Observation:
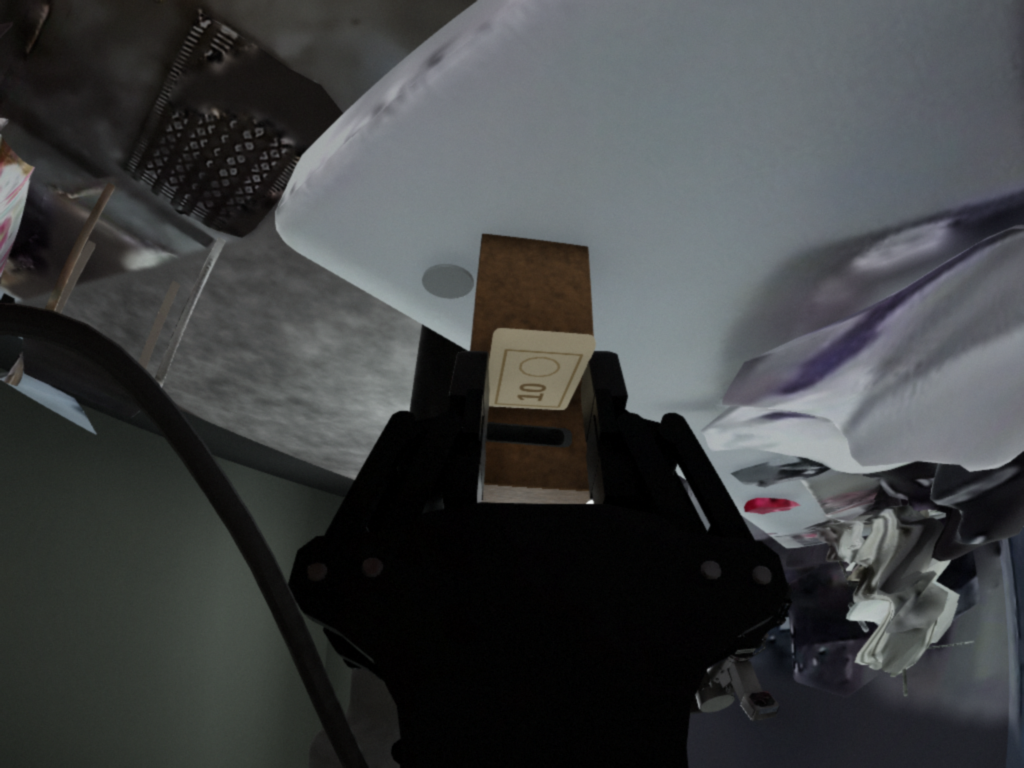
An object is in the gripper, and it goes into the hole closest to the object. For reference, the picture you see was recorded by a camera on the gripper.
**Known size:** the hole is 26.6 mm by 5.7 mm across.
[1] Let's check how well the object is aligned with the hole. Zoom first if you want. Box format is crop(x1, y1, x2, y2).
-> crop(440, 300, 610, 470)
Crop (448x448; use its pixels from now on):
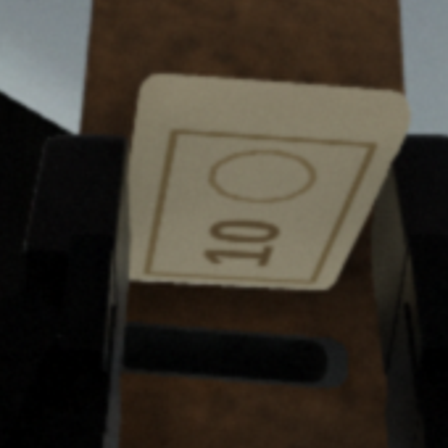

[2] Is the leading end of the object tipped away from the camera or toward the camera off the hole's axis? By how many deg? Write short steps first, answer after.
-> Leading end at (225, 271)
30 mm back along its center line: (266, 139)
If it were straight, that would be at (270, 144)
The difference has a component of 2.9 px away from the camera
At about 8.66 px/mm, that's 2.9 / 8.66 = 0.3 mm
Its back end leans asin(0.3 / 30) = 1° that way, so its leading end points toward the camera
Answer: 1° toward

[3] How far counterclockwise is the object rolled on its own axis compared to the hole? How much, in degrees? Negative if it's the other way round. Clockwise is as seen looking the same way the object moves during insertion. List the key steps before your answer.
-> Across its leading end, its midline runs from (116, 265) to (332, 277)
Matched to the hole, that would run from (116, 262) to (332, 280)
So it's rolled about 2° counterclockwise
Answer: 2

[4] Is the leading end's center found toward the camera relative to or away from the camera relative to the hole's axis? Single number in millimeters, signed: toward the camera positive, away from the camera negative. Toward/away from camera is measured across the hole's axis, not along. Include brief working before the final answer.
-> Leading end at (225, 271), hole at (222, 354)
Gap along the axis ≈ 11.4 mm
Pushed straight in, it lands at (211, 309)
Its miss has a component of 38.8 px away from the camera
Scale that way ≈ 7.38 px/mm
Offset = 38.8 / 7.38 = 5.3 mm
Answer: -5.3

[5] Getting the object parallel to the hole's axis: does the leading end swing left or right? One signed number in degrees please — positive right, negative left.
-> -1
